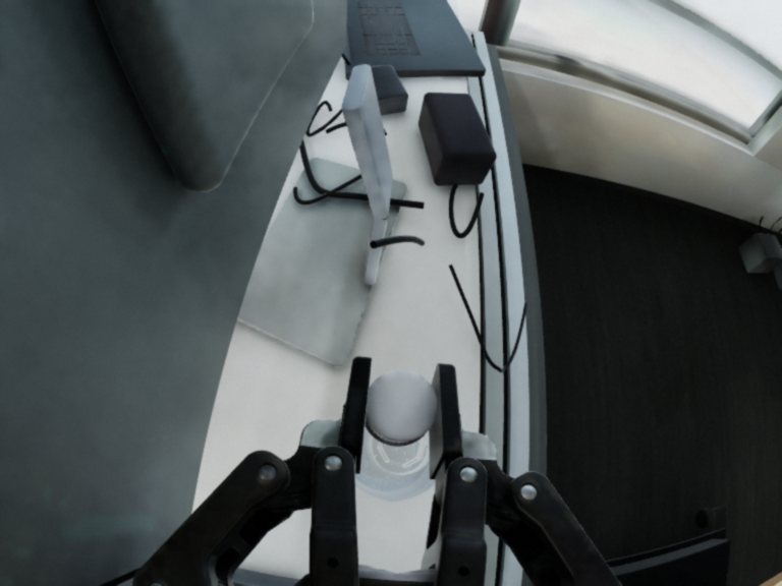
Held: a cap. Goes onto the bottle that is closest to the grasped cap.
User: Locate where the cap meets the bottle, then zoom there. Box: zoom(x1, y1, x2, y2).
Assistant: zoom(330, 360, 510, 540)
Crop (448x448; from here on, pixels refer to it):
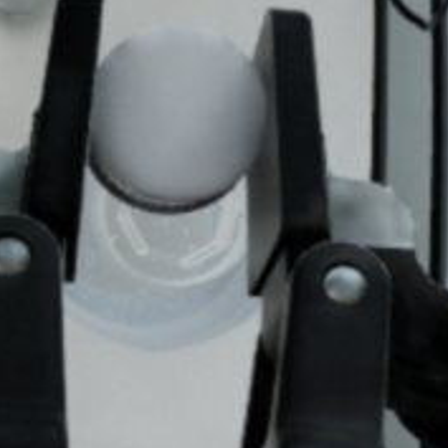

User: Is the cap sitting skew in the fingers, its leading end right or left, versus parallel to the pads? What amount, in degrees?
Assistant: 0 degrees

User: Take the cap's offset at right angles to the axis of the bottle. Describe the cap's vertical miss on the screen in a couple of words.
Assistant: Too far up

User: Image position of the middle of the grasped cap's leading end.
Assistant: (168, 126)

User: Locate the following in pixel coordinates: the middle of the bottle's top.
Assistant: (181, 209)

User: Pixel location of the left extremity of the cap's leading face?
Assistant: (78, 125)

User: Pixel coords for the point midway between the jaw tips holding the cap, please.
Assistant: (178, 36)

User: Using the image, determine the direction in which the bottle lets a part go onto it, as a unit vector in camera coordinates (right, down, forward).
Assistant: [-0.07, 0.41, 0.91]

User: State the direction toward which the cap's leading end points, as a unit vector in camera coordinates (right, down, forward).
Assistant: [-0.07, 0.42, 0.90]

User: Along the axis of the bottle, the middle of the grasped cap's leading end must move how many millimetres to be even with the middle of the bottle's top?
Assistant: Hard to tell from nearly end-on: roughly 23 to 41 mm. A look from the side would settle it.

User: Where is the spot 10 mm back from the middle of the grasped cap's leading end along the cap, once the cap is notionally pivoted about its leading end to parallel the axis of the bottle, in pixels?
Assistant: (174, 118)

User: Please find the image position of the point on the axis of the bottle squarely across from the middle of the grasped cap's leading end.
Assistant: (198, 203)

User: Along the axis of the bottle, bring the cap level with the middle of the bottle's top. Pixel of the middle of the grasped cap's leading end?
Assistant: (155, 143)
